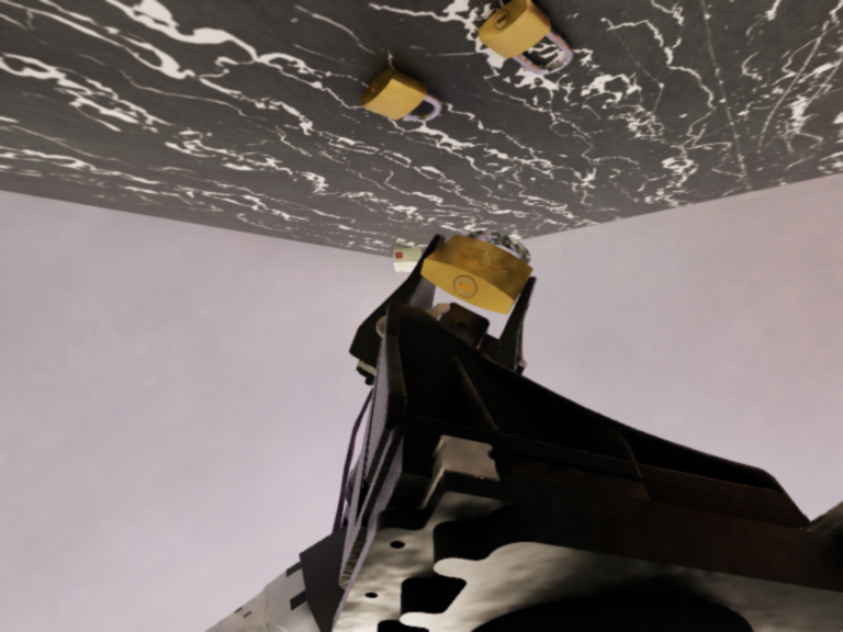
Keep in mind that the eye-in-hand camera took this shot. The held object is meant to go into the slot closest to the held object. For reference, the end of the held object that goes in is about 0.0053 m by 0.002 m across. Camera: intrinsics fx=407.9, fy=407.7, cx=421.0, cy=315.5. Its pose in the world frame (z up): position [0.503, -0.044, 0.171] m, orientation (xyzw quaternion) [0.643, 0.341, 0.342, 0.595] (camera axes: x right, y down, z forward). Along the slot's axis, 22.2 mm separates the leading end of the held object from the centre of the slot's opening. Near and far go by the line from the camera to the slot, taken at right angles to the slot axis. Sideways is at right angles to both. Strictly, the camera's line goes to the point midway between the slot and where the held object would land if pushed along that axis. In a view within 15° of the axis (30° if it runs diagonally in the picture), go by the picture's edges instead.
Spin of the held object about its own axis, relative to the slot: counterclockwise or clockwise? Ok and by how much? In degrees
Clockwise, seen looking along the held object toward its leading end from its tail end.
Hard to tell from this view: somewhere between 0° and 28° counterclockwise. I'd look again from closer, or from another side.
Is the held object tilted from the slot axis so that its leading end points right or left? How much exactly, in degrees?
right, 11°
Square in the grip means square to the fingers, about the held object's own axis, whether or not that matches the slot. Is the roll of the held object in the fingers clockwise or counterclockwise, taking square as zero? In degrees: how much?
Unclear from this view: somewhere between 4° clockwise and 23° counterclockwise. A closer look or another angle would help.
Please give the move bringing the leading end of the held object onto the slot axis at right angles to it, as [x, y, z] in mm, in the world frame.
[0.5, -1.3, 0.9]
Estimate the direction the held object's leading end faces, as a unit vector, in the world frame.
[0.94, 0.09, -0.33]
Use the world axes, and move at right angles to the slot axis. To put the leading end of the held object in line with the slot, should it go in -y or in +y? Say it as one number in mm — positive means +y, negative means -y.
-1.3
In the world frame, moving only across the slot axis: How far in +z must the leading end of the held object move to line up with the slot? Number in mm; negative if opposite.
0.9
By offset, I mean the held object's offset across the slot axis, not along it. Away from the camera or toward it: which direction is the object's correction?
Away from the camera.
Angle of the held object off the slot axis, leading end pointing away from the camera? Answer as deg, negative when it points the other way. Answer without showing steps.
2
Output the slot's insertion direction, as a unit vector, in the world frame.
[0.87, 0.00, -0.49]
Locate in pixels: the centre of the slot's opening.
(465, 286)
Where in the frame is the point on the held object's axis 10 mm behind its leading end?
(435, 312)
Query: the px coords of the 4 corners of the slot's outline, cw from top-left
(459, 282), (471, 287), (470, 291), (458, 286)
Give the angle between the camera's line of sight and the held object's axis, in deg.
36°
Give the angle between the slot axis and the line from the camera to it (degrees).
33°
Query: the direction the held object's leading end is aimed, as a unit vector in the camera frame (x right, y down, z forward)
[0.56, -0.31, 0.77]
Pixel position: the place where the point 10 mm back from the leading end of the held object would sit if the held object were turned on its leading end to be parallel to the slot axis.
(438, 315)
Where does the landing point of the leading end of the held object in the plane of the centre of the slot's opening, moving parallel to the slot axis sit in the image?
(466, 284)
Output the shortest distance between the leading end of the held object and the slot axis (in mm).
1.6 mm
